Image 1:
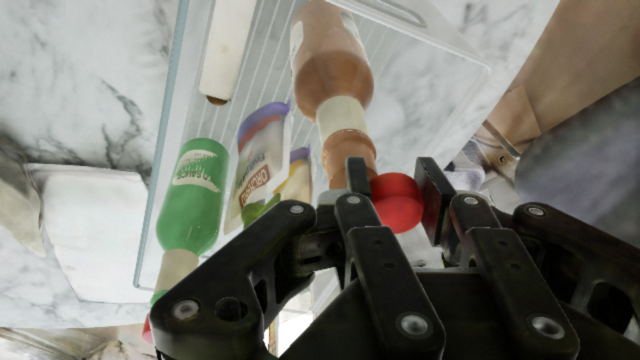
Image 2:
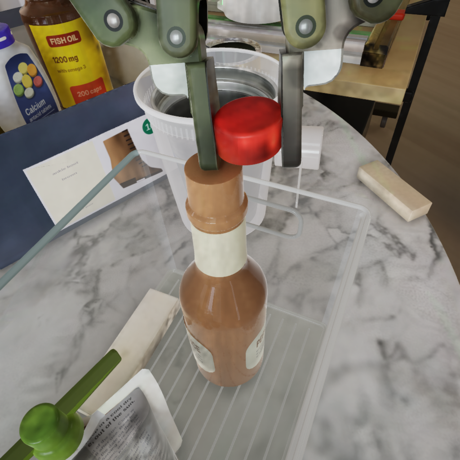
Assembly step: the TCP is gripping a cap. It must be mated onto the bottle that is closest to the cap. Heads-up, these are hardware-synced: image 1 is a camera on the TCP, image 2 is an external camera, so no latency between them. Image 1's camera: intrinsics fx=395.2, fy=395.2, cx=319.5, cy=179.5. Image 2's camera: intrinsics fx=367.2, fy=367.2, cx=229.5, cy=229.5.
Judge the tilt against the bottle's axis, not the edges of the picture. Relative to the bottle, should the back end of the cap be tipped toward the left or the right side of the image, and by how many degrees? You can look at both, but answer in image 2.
Toward the right side, 4 degrees
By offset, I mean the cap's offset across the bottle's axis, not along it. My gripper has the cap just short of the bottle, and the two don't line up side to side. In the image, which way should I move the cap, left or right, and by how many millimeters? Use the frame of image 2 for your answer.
Left, 14 mm
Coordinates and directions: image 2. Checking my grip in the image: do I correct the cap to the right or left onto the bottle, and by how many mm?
Left, 14 mm
